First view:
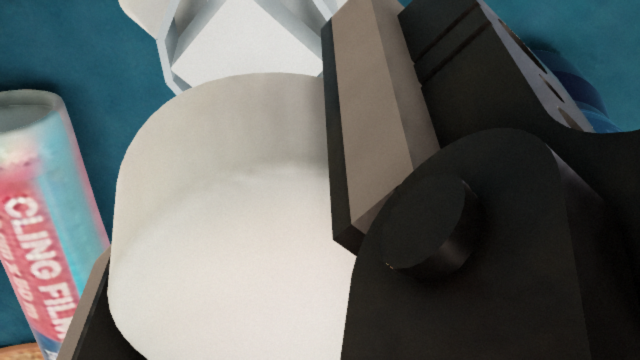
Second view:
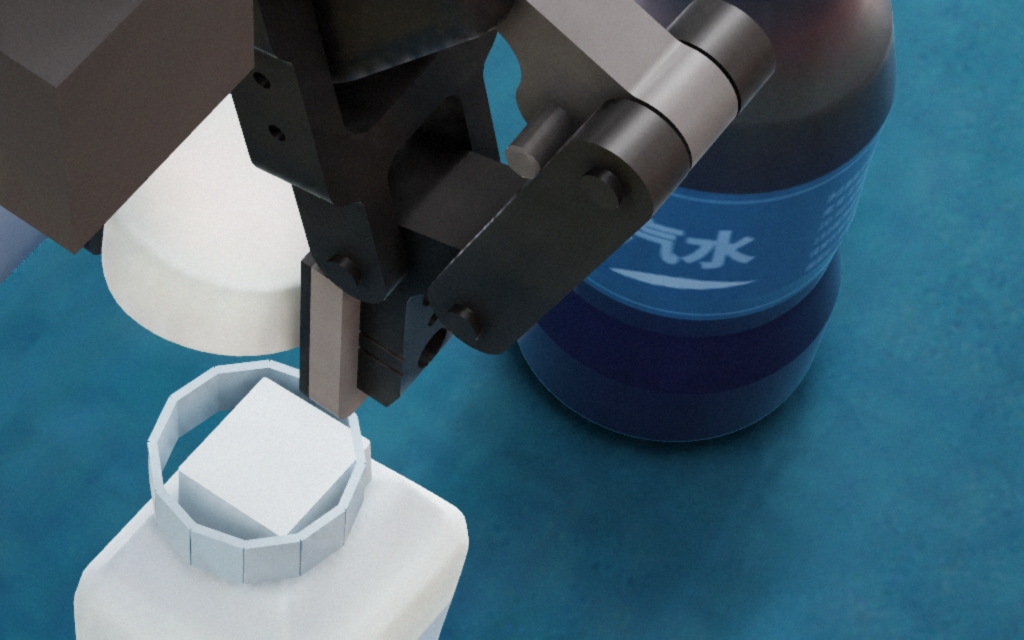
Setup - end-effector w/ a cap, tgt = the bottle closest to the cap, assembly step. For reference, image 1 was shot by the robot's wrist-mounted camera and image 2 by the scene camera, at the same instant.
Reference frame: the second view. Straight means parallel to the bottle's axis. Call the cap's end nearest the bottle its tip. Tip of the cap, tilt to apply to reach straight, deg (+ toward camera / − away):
-7°
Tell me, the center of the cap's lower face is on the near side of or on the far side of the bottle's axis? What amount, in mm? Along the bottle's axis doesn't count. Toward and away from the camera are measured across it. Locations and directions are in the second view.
5.0 mm to the far side
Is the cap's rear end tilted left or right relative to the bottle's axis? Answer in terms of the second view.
right
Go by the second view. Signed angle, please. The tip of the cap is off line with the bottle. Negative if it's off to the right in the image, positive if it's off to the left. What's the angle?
6°
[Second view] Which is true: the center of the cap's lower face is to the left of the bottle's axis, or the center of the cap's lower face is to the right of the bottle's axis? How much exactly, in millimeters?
3.6 mm left
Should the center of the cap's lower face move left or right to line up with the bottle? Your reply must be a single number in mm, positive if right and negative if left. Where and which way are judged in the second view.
3.6
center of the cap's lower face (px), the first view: (275,201)
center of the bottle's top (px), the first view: (251,57)
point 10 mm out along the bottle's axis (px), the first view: (247,84)
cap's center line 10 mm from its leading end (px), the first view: (284,269)
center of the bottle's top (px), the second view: (258,452)
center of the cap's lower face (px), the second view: (234,258)
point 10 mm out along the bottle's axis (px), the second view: (259,418)
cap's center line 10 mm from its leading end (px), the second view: (242,210)
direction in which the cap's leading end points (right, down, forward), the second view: [-0.18, 0.63, 0.76]
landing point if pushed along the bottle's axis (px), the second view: (234,423)
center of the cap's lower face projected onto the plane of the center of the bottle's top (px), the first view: (280,39)
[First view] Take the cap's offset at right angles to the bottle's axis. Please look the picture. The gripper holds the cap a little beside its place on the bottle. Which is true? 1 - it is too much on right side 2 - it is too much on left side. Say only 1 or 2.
1
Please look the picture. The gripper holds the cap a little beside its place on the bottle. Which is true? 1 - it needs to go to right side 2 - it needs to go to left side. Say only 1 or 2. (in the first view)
2
